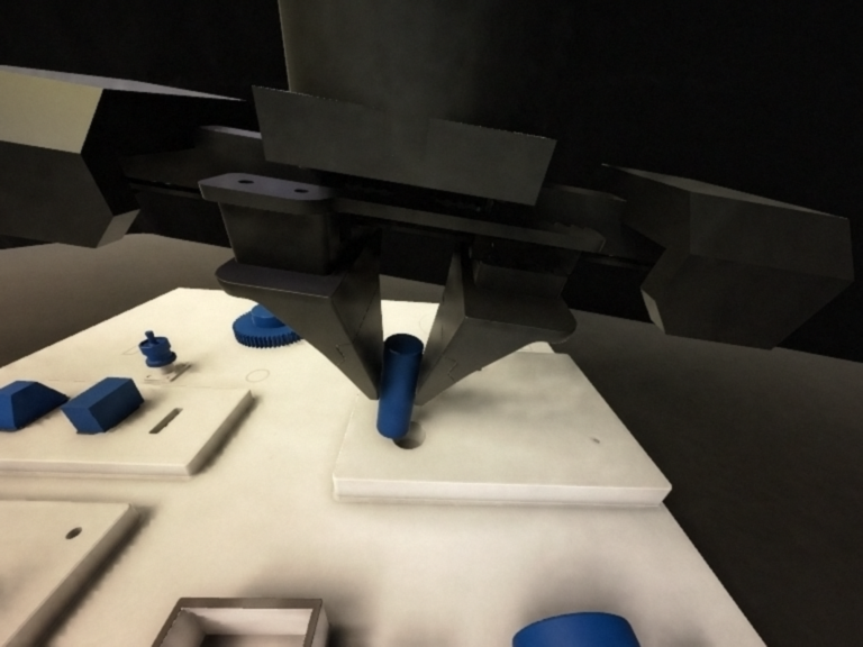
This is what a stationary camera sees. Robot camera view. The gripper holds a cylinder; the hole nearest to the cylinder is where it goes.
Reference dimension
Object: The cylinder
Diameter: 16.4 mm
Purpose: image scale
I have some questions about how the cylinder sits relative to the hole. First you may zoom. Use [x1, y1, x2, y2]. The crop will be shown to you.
[310, 310, 470, 470]
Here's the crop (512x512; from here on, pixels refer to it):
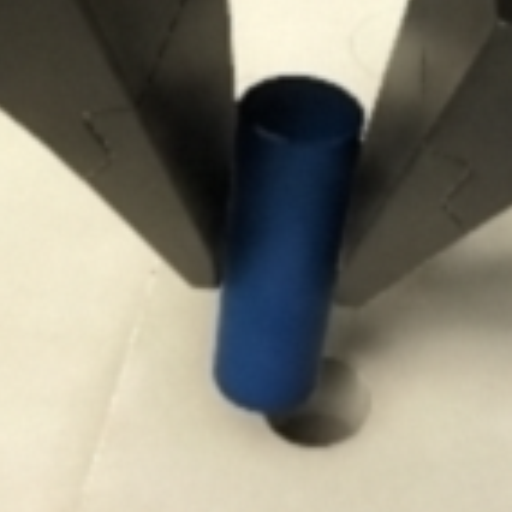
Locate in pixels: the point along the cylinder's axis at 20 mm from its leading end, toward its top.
[279, 274]
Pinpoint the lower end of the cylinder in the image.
[266, 370]
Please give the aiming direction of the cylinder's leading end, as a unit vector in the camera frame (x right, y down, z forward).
[-0.16, 0.87, 0.47]
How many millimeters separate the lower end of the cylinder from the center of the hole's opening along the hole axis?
3.2 mm
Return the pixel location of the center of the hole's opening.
[317, 398]
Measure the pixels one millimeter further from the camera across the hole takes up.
5.3
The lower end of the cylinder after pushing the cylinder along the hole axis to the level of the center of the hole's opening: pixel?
[266, 385]
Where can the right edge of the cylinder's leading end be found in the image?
[319, 373]
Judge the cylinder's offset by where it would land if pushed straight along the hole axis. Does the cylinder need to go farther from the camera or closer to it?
Closer to the camera, by 2.7 mm.
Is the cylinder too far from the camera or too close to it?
Too far from the camera, by 2.7 mm.
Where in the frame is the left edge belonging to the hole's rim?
[261, 399]
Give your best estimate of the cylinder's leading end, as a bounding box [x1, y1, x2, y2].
[213, 330, 319, 415]
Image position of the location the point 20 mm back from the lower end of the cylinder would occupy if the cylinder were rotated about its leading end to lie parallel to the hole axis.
[267, 272]
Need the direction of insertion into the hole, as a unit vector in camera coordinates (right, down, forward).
[-0.07, 0.88, 0.47]
